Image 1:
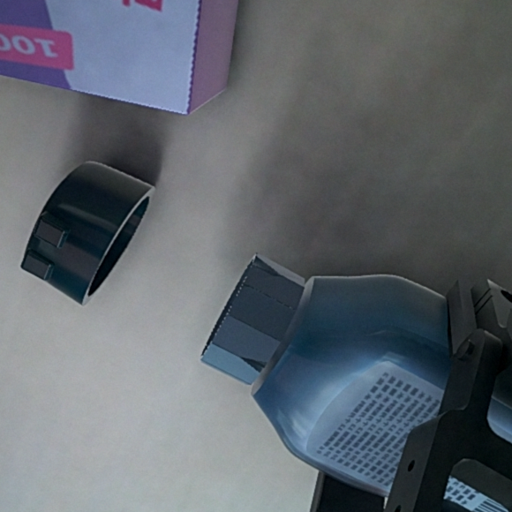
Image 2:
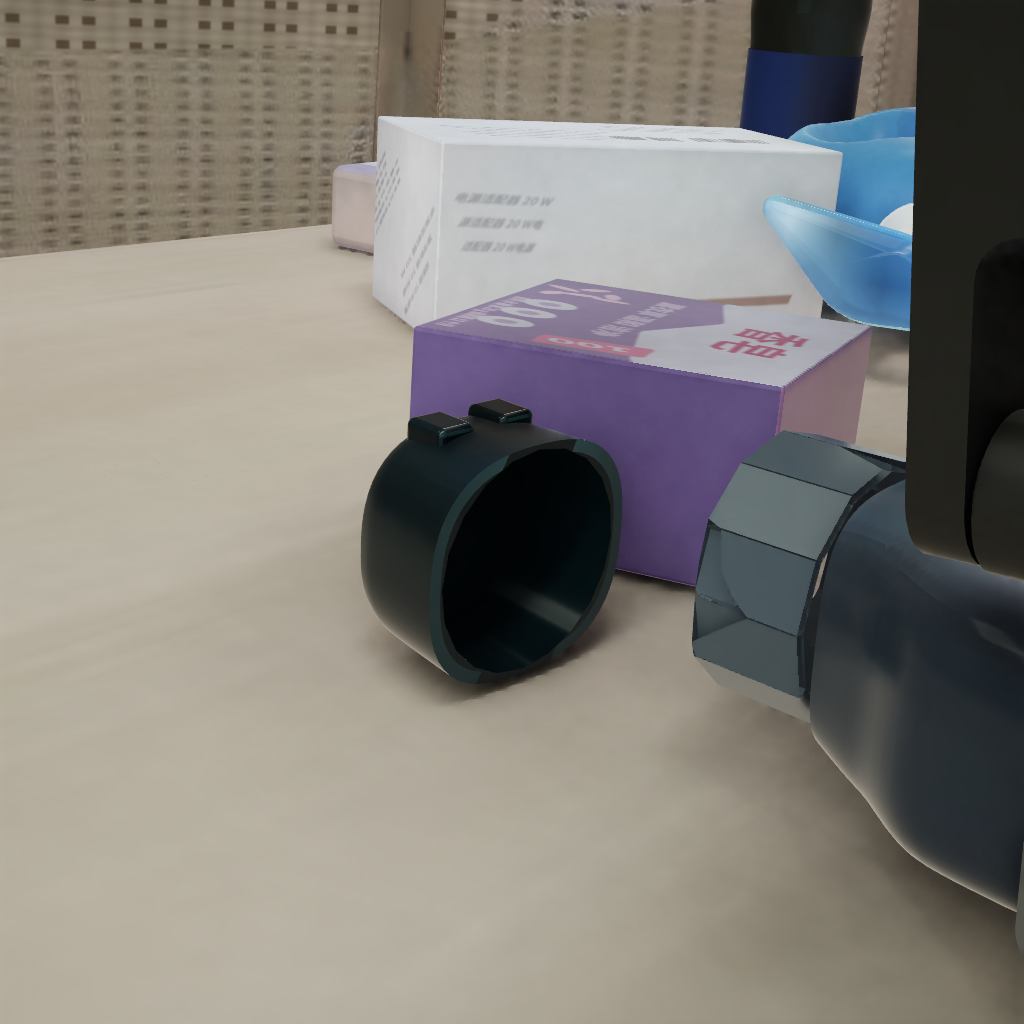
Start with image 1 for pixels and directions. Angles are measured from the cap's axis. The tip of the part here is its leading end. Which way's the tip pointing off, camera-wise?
Away from the camera.

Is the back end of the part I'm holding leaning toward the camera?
Yes.

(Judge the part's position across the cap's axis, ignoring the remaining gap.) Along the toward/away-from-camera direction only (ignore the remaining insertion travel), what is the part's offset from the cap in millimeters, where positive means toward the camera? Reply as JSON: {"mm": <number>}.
{"mm": 13}
